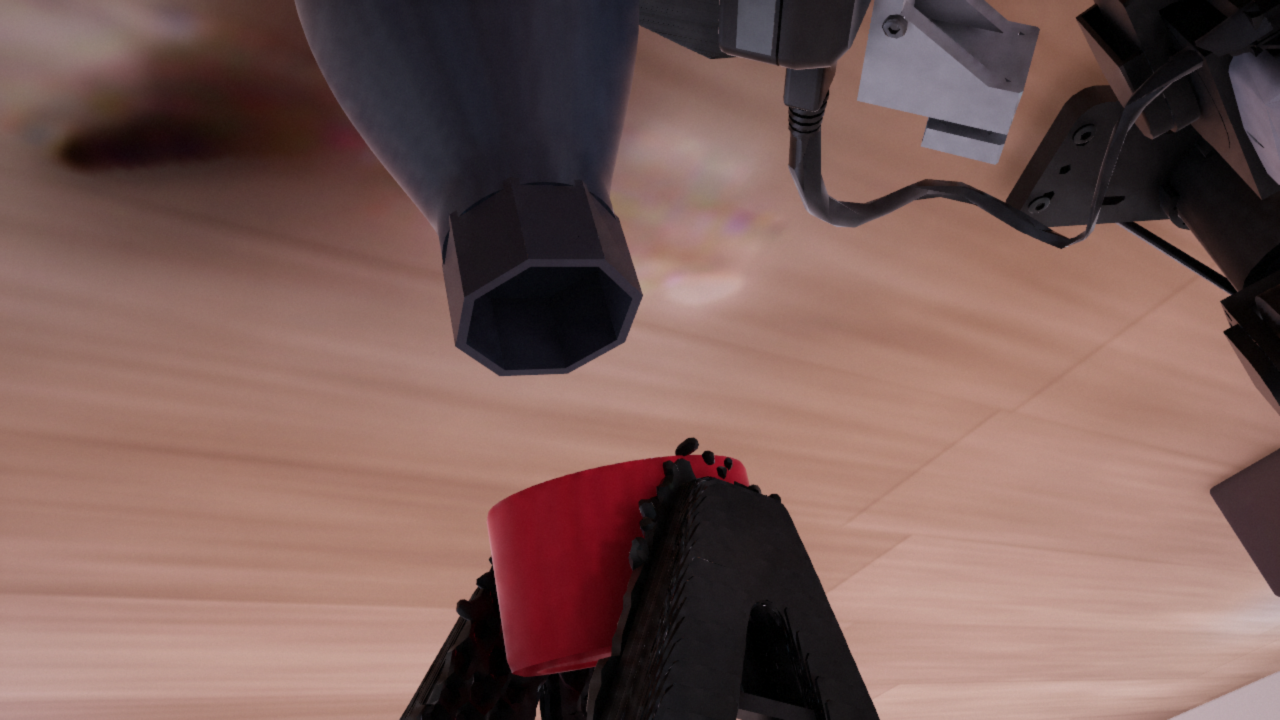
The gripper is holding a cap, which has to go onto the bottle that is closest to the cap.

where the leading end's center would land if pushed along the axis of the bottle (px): [572, 317]
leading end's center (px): [616, 492]
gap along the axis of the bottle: 28 mm
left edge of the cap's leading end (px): [487, 517]
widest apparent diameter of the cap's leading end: 262 px
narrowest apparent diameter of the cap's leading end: 54 px
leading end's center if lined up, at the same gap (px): [590, 497]

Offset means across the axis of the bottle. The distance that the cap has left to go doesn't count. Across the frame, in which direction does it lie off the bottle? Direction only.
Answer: right
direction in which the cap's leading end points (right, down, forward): [-0.19, -0.93, 0.32]
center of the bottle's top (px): [549, 321]

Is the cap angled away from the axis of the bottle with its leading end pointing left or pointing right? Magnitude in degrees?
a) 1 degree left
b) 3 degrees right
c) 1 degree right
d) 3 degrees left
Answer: b

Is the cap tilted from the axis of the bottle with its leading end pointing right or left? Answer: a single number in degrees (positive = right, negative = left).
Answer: 3
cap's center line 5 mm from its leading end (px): [624, 532]

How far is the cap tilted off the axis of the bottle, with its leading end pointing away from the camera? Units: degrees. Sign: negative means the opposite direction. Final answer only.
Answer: -16
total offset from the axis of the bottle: 3 mm
